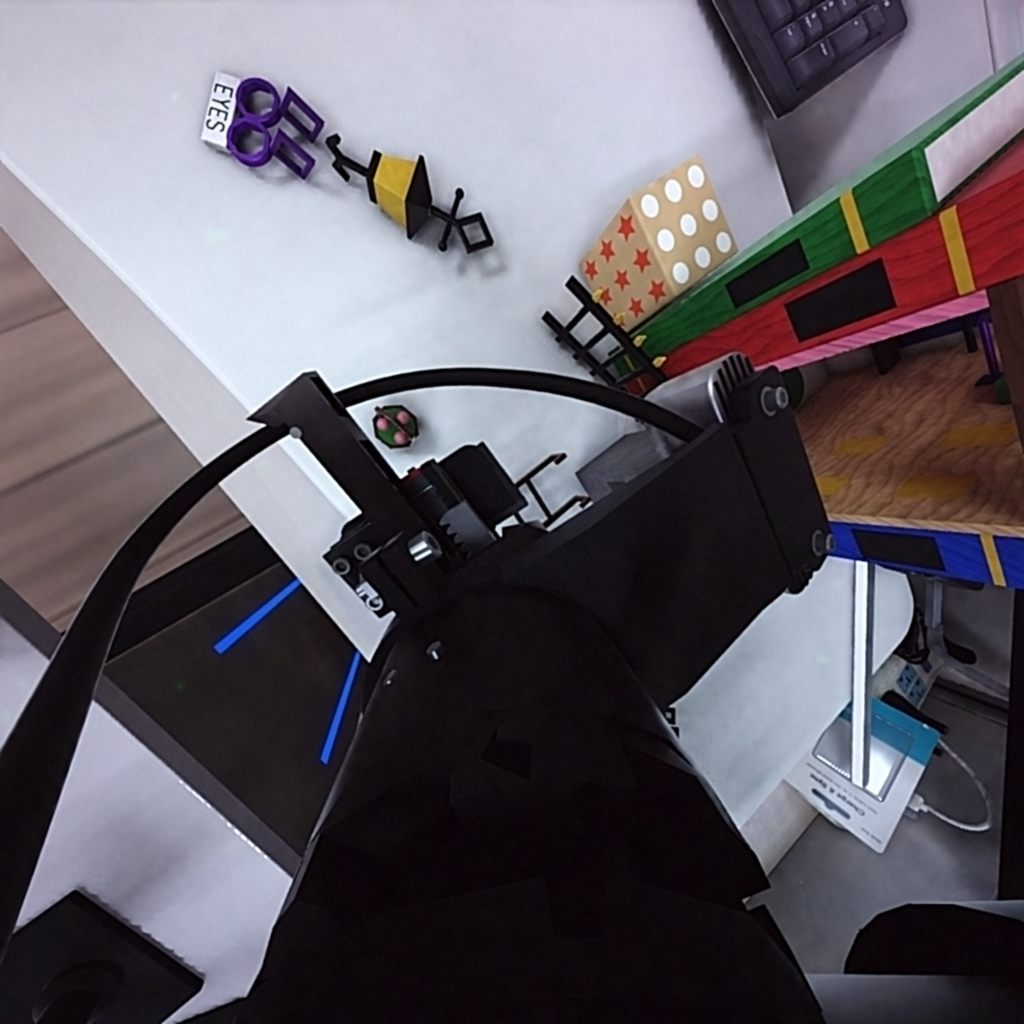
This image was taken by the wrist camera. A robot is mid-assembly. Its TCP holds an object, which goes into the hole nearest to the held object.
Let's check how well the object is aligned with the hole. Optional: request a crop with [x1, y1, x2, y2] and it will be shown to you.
[460, 330, 700, 570]
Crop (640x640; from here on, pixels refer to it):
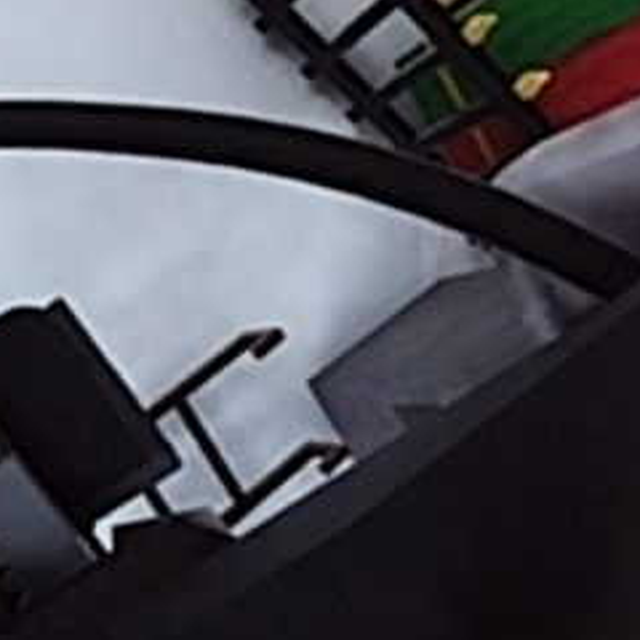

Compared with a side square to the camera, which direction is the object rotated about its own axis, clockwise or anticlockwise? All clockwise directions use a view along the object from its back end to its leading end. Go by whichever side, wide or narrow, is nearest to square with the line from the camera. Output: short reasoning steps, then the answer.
Across its leading end, its midline runs from [262, 328] to [332, 452]
Square to the camera, that would run from [249, 334] to [346, 449]
So it's rolled about 21° clockwise
So: Clockwise

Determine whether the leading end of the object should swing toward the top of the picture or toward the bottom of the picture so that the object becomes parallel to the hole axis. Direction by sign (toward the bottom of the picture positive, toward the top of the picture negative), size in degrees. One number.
2

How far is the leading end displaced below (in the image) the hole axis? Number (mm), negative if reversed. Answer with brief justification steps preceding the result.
Leading end at [298, 391], hole at [450, 468]
Gap along the axis ≈ 19.6 mm
Pushed straight in, it lands at [361, 343]
Its miss has a component of 153.5 px toward the top of the picture
Scale that way ≈ 4.35 px/mm
Offset = 153.5 / 4.35 = 35.3 mm
So: -35.3

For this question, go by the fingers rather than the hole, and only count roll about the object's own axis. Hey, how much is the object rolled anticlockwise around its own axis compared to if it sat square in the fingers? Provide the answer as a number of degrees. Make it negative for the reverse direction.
-5

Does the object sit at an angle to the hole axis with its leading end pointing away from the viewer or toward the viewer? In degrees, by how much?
Away, 4°

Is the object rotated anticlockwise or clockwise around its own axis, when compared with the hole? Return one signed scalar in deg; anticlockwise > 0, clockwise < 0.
-5

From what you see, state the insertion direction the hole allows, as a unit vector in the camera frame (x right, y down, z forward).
[0.78, -0.59, 0.19]

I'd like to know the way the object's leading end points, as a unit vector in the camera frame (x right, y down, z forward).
[0.75, -0.61, 0.26]

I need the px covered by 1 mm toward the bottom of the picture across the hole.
4.4

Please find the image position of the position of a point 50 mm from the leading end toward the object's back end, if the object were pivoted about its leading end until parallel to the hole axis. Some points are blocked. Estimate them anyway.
[124, 524]
